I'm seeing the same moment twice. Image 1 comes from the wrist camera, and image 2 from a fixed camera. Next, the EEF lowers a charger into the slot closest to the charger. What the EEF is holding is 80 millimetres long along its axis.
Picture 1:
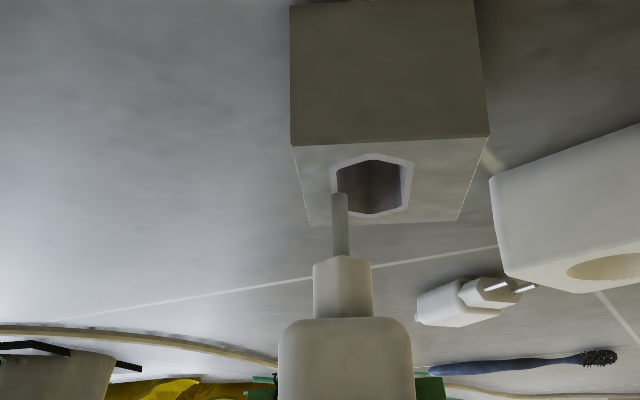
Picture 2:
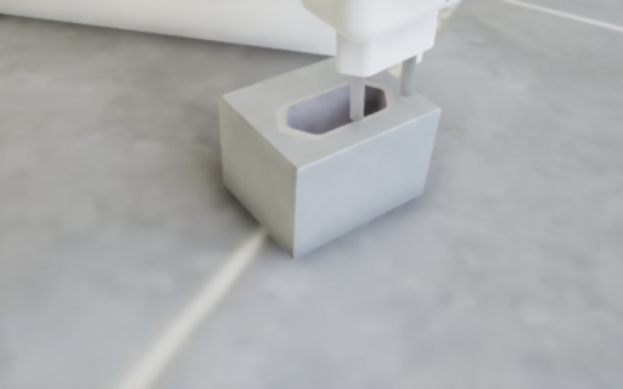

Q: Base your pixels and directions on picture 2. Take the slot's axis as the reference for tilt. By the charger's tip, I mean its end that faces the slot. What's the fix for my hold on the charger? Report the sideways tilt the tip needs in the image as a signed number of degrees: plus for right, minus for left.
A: -4°
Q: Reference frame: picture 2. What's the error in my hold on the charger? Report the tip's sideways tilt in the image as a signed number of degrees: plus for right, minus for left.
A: 4°
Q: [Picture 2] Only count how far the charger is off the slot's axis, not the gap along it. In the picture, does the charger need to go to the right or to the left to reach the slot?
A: It needs to go to the left.
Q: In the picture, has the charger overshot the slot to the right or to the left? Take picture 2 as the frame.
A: It has overshot to the right.
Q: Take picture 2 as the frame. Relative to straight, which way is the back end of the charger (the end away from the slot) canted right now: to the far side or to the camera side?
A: Camera side
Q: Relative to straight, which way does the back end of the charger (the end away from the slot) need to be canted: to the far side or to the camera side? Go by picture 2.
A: Far side
